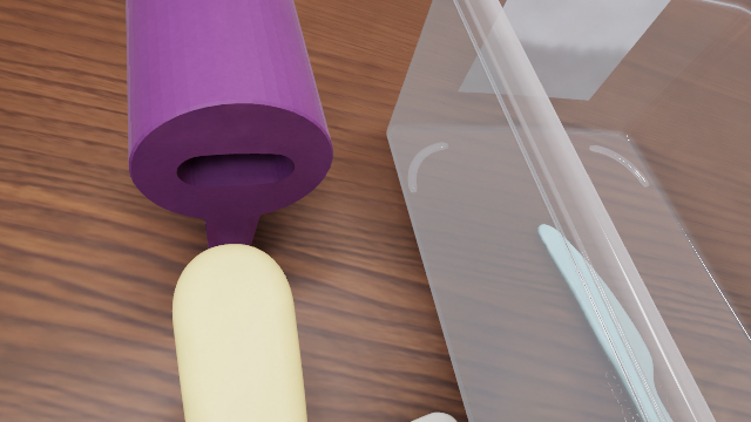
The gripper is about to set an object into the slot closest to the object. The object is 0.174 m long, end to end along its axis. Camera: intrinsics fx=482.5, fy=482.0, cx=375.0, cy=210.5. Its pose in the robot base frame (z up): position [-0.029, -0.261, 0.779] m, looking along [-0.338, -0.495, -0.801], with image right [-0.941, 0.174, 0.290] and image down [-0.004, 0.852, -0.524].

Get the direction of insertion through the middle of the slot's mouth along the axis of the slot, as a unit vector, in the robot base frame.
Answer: [0.08, -1.00, 0.00]
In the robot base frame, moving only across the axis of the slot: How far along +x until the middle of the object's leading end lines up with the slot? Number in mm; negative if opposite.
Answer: -5
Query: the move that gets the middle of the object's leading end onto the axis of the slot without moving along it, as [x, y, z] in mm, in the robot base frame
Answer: [-4.8, -0.4, -3.4]
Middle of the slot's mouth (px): x=238, y=170
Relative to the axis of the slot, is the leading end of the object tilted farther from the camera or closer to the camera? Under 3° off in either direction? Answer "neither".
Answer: neither
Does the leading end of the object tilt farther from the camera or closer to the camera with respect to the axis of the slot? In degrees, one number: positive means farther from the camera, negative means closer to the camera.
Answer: -1
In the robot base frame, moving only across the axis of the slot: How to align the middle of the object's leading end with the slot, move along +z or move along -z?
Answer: -z
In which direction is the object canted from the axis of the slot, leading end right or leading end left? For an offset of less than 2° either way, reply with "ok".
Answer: ok
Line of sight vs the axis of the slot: 54°
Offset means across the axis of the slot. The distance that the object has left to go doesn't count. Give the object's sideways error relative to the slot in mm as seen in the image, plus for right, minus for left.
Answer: -4 mm
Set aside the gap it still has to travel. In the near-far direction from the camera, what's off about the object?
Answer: It's too near the camera.
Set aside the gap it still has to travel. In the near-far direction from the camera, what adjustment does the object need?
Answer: Move it farther from the camera.
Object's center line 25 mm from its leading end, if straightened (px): x=242, y=368
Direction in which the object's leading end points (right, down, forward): [-0.25, -0.86, 0.44]
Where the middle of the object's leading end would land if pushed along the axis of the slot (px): x=217, y=162
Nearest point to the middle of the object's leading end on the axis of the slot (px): x=250, y=251
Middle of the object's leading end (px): x=227, y=246
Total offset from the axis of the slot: 6 mm
